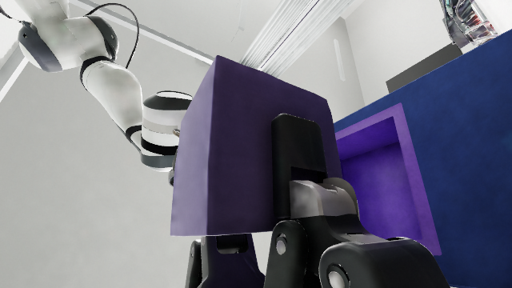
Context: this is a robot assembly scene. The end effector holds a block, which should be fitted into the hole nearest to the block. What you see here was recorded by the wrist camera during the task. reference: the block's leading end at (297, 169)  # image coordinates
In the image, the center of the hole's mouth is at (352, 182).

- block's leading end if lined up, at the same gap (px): (310, 170)
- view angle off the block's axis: 49°

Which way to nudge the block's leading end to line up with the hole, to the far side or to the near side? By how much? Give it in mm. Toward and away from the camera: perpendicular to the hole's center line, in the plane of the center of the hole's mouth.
near side, 10.4 mm

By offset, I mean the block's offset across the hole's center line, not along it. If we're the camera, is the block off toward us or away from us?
away from us
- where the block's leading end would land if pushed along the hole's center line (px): (338, 181)

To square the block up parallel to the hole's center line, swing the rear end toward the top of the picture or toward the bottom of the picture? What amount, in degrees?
up, 6°

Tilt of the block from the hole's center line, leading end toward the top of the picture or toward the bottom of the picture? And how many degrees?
up, 6°

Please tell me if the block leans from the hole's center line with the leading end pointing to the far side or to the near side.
far side
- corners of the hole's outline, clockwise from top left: (313, 150), (392, 114), (427, 240), (319, 239)

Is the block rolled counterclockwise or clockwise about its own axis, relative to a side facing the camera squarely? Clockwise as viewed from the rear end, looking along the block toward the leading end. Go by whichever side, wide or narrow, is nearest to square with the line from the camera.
counterclockwise
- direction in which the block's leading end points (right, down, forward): [0.86, 0.15, 0.49]
